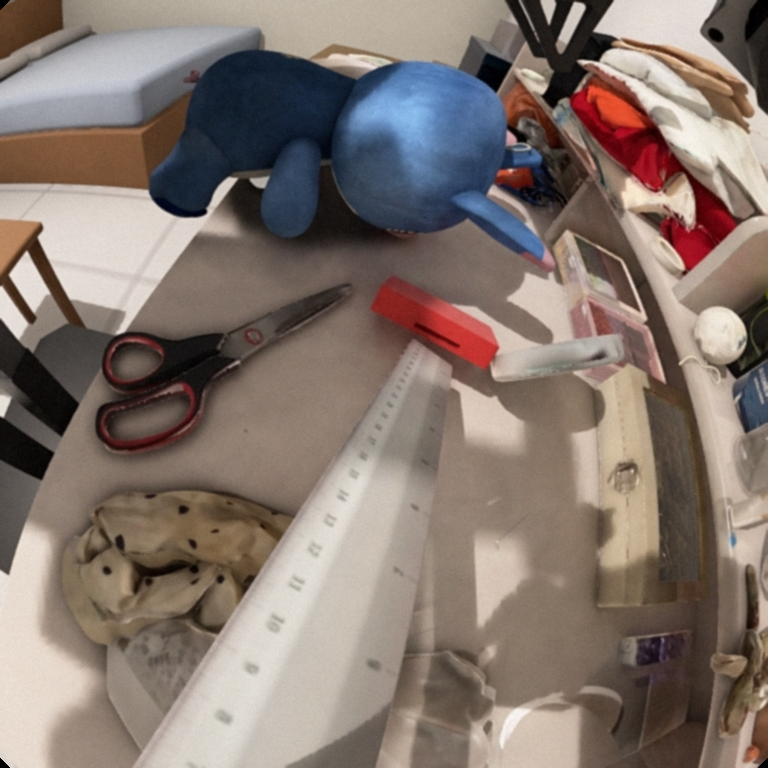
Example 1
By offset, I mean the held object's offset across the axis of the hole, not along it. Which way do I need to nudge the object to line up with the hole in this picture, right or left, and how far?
Right, 2.4 mm
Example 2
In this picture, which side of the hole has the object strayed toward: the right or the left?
It has strayed toward the left.
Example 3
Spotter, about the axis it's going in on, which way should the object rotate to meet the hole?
Counterclockwise
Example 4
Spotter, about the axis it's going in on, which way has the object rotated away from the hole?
Clockwise
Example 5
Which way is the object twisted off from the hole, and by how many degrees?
Clockwise, 7°
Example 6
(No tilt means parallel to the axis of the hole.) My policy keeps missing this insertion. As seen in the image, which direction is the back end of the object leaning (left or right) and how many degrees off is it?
Left, 3 degrees
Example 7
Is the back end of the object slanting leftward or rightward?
It slants leftward.
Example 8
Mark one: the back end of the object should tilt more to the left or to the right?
right
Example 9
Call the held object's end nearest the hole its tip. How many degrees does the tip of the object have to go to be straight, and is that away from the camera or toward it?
4°, toward the camera
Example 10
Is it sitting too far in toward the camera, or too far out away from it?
Too far out away from it
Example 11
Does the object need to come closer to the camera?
Yes.
